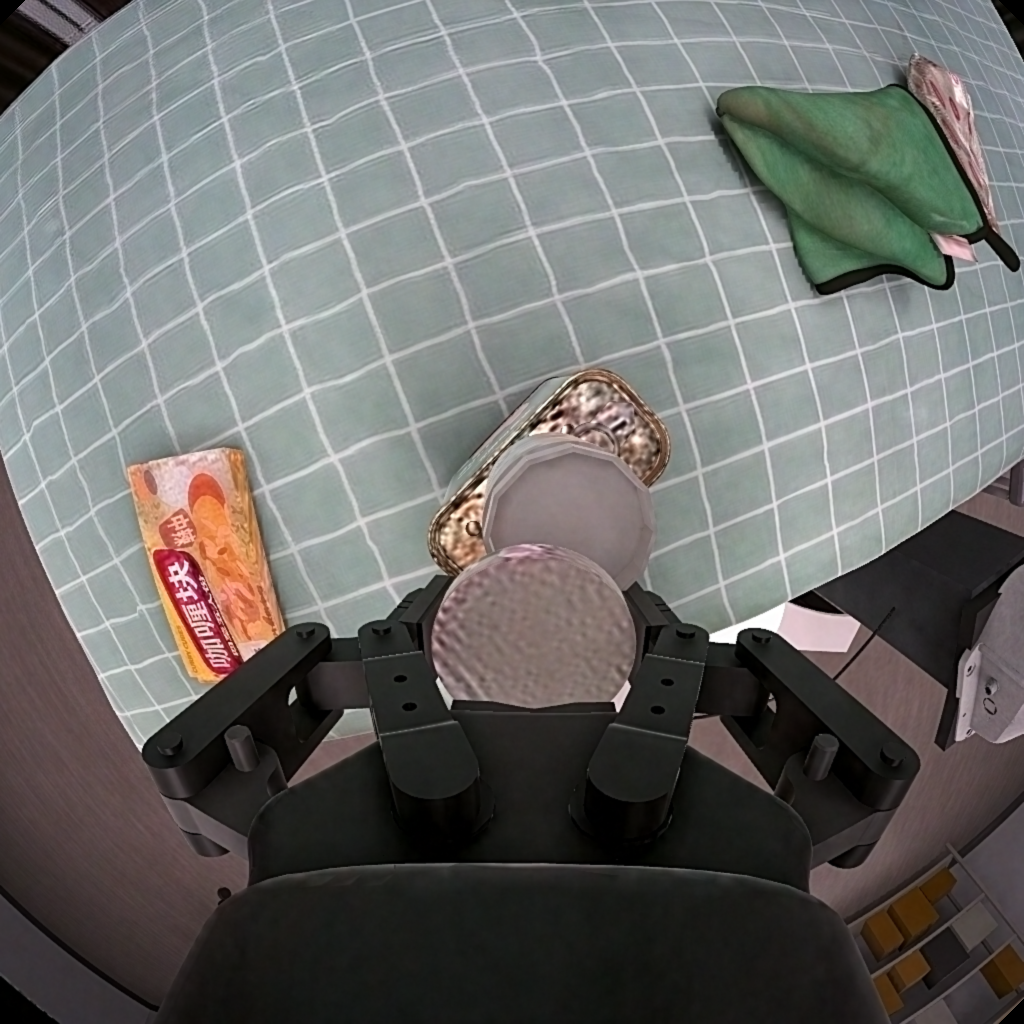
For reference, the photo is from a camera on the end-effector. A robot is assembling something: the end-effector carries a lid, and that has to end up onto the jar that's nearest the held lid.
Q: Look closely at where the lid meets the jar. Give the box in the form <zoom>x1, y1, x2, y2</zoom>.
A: <zoom>310, 290, 860, 840</zoom>
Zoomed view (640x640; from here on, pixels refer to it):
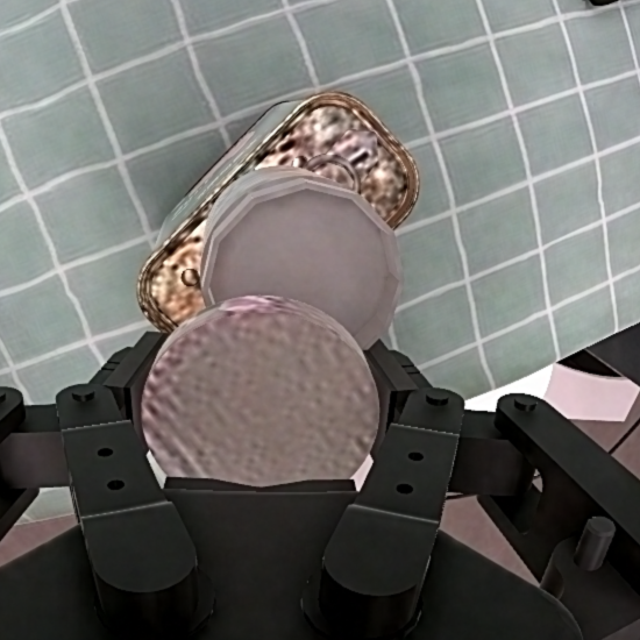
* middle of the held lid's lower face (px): (260, 401)

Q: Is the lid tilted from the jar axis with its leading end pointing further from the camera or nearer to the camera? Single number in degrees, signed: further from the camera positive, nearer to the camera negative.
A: 3
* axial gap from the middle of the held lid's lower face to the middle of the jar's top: 5.2 mm
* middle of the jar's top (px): (306, 286)
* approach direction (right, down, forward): [-0.06, -0.26, 0.96]
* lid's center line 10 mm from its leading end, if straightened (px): (264, 423)
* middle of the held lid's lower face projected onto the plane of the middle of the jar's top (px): (258, 391)

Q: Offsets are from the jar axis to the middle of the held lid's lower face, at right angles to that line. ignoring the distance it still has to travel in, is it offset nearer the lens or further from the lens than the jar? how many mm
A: further from the lens, 22.2 mm

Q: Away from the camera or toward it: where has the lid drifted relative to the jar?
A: Away from it
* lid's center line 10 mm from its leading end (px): (260, 422)
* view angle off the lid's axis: 29°

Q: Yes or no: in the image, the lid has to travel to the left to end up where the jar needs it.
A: No
